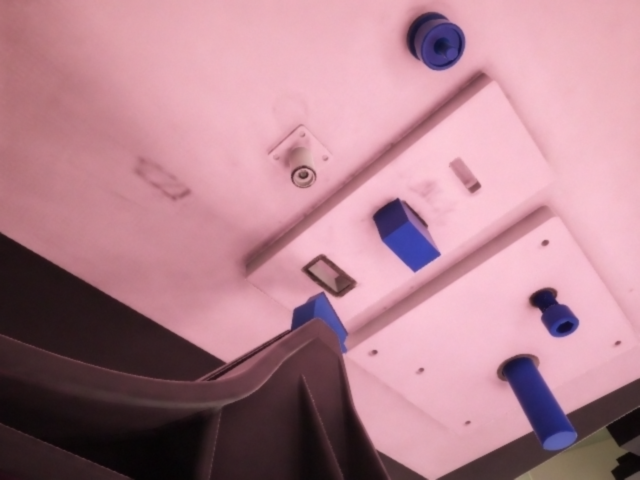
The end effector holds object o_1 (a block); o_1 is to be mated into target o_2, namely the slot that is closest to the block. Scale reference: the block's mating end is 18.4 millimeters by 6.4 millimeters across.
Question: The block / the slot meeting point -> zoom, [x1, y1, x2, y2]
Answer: [250, 210, 380, 340]
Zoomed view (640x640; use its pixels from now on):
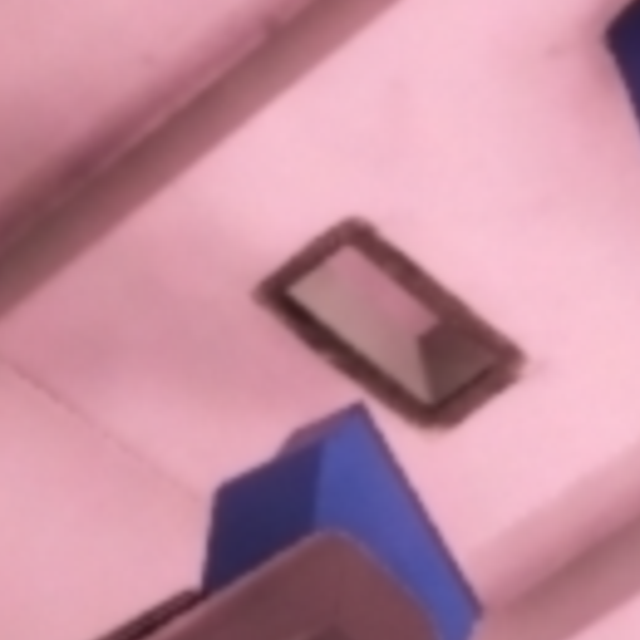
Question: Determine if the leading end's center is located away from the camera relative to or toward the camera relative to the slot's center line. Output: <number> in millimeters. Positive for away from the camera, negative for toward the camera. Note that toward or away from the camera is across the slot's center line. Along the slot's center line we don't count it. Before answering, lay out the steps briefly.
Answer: Leading end at [387, 520], slot at [392, 331]
Gap along the axis ≈ 23.2 mm
Pushed straight in, it lands at [354, 321]
Its miss has a component of 16.5 px toward the camera
Scale that way ≈ 9.15 px/mm
Offset = 16.5 / 9.15 = 1.8 mm
=> -1.8
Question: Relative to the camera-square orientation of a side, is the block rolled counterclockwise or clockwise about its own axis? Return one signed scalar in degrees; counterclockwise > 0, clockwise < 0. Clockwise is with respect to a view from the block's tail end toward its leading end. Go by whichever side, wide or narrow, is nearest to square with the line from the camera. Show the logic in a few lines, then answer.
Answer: Across its leading end, its midline runs from [326, 415] to [447, 623]
Square to the camera, that would run from [281, 457] to [494, 584]
So it's rolled about 33° clockwise
=> -33
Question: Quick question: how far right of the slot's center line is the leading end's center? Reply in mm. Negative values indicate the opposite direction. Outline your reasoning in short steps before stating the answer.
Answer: Leading end at [387, 520], slot at [392, 331]
Gap along the axis ≈ 23.2 mm
Pushed straight in, it lands at [354, 321]
Its miss has a component of 35.1 px left
Scale that way ≈ 12.02 px/mm
Offset = 35.1 / 12.02 = 2.9 mm
=> -2.9
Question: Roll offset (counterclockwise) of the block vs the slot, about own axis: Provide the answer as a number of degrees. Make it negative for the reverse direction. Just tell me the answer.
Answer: -9
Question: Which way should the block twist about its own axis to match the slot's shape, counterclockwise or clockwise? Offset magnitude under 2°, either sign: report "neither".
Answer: counterclockwise
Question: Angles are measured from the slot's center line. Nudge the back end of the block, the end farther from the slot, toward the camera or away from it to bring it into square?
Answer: Away from it
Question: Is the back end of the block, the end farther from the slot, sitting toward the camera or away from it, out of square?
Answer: Toward the camera
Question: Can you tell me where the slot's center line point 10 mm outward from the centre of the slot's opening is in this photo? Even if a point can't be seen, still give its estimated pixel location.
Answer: [406, 412]
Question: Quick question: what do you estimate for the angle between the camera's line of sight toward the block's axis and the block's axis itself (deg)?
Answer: 30
